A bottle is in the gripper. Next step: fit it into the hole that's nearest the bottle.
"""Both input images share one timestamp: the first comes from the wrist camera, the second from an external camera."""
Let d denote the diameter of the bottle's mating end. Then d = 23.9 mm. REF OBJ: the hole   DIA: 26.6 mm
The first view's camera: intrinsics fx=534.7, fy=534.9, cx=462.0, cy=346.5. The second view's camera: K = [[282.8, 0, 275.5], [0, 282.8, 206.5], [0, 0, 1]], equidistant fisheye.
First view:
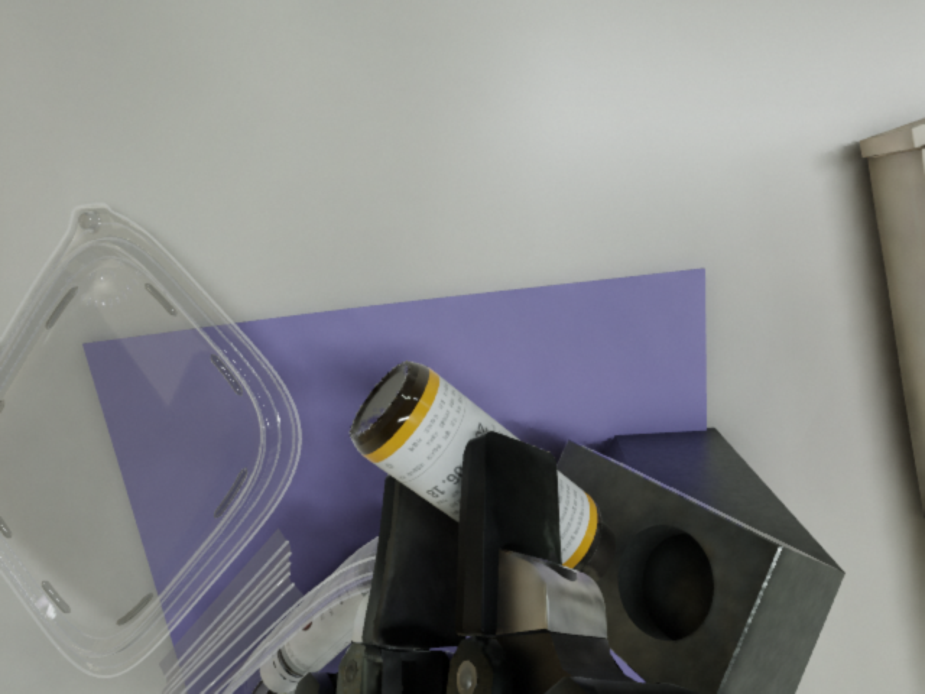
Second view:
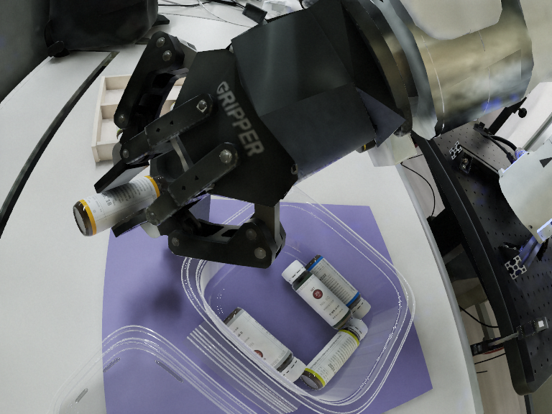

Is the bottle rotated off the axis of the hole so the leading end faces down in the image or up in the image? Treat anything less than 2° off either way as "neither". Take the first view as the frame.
Down

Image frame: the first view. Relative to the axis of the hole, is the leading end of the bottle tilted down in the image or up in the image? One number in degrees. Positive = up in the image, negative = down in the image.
-15.5

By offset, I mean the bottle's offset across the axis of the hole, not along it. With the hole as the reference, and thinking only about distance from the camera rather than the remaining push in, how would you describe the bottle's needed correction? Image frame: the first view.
Closer to the camera

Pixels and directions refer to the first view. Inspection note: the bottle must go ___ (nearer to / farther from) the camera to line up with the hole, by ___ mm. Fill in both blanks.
Nearer to, 15.0 mm

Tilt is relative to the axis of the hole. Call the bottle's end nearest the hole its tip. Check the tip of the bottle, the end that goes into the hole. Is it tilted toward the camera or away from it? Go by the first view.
Toward the camera

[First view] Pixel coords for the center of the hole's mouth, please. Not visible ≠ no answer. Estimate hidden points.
(662, 580)

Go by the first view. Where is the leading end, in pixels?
(587, 553)

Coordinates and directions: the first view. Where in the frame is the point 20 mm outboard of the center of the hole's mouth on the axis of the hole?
(611, 565)

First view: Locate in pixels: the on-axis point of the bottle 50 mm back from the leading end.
(446, 448)

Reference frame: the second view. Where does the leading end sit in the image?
(162, 186)

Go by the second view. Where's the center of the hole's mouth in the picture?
(169, 165)

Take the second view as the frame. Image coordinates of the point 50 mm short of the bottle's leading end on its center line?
(104, 210)

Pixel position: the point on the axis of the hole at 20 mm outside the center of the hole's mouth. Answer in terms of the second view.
(152, 168)

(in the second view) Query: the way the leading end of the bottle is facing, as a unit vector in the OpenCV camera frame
[0.53, -0.34, 0.78]

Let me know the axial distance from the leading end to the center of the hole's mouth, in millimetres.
11.2 mm

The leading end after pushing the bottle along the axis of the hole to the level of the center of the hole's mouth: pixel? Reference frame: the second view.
(171, 184)

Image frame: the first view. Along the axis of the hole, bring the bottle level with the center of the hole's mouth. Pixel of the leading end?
(614, 561)

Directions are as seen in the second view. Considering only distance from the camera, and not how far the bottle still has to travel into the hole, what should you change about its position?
Move it closer to the camera

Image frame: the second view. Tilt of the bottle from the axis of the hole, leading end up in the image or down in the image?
Up

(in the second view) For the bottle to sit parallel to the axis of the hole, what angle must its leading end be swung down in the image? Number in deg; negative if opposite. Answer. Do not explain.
4.5

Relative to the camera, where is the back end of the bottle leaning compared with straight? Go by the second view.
Away from the camera

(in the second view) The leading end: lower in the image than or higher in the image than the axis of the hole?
Lower

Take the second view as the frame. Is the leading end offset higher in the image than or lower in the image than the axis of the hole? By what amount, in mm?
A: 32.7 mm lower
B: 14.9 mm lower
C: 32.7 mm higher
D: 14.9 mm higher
B
